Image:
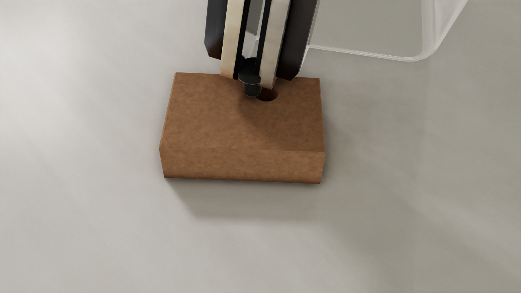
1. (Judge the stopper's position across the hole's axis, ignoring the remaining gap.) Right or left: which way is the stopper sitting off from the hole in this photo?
left

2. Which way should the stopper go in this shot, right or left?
It should go right.
